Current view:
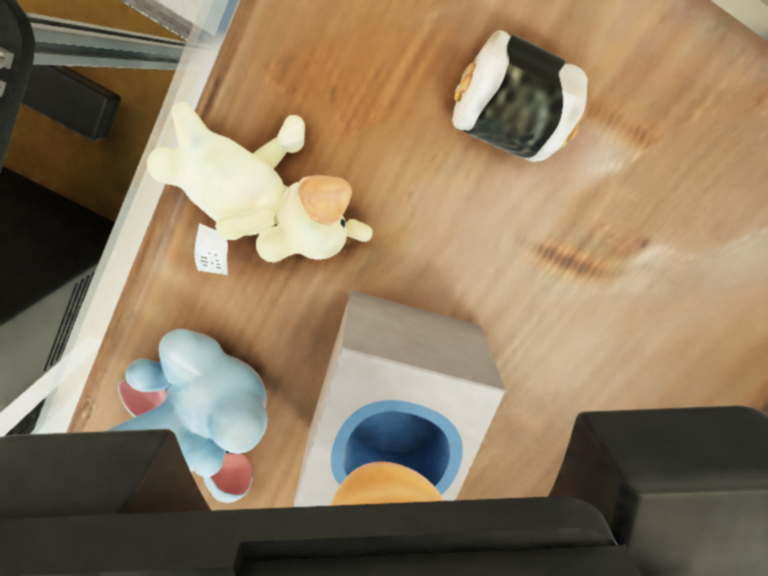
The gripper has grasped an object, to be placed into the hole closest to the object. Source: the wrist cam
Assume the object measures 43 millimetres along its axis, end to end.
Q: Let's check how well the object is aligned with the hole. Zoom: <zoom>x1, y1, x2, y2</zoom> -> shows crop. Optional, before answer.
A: <zoom>250, 286, 540, 576</zoom>
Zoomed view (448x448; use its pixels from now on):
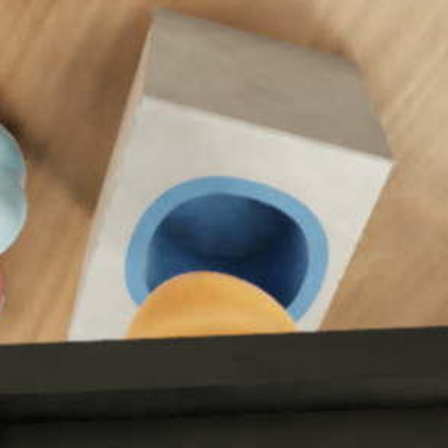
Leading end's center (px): [210, 353]
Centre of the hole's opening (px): [226, 264]
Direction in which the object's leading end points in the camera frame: [0.00, -0.16, 0.99]
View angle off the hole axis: 41 deg
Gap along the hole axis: 27.0 mm
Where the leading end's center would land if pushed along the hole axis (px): [210, 263]
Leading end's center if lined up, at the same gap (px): [228, 354]
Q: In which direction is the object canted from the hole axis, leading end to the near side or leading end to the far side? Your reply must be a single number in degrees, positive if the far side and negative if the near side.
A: 13
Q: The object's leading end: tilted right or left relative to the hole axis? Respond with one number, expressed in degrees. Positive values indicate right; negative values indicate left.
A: 0
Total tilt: 13 deg
